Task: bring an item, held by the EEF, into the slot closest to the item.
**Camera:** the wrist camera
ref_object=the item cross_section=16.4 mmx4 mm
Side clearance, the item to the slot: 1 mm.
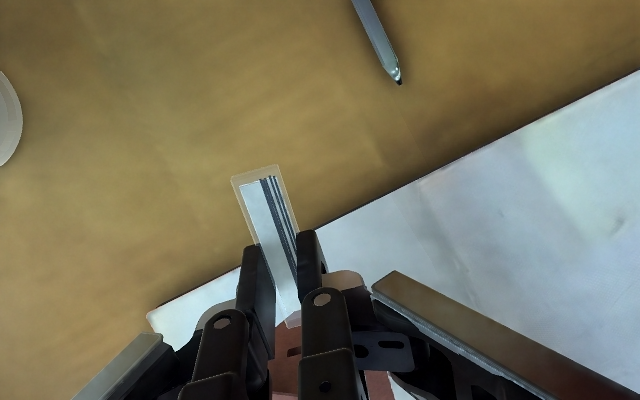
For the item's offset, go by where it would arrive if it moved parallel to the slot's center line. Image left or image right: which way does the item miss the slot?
Image right
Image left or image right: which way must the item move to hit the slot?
Image left
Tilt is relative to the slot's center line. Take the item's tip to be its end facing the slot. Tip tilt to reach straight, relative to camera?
16° toward the camera.
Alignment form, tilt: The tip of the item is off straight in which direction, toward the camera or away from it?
The tip is off straight by 16° away from the camera.
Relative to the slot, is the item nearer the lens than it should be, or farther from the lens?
Farther
